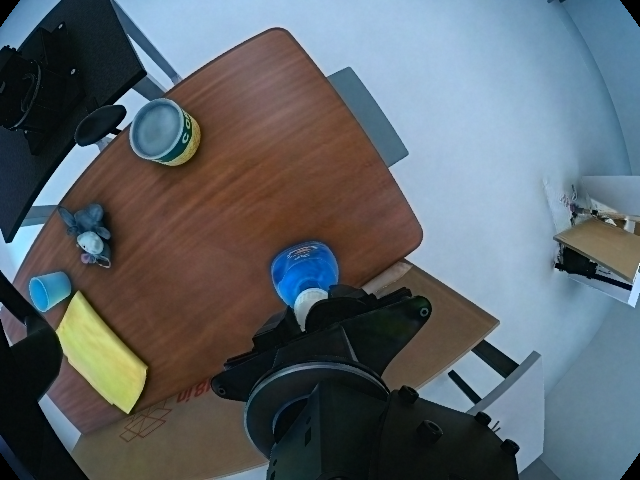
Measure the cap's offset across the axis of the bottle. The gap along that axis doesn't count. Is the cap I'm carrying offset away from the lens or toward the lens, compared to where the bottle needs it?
It's offset toward the lens.

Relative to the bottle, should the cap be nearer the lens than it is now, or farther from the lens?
Farther

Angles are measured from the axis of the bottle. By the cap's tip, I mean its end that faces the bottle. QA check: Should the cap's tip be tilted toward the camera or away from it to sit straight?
The tip should be tilted 12.3° toward the camera.

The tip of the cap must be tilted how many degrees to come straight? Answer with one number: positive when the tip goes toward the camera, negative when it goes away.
+12.3°

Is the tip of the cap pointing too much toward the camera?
No
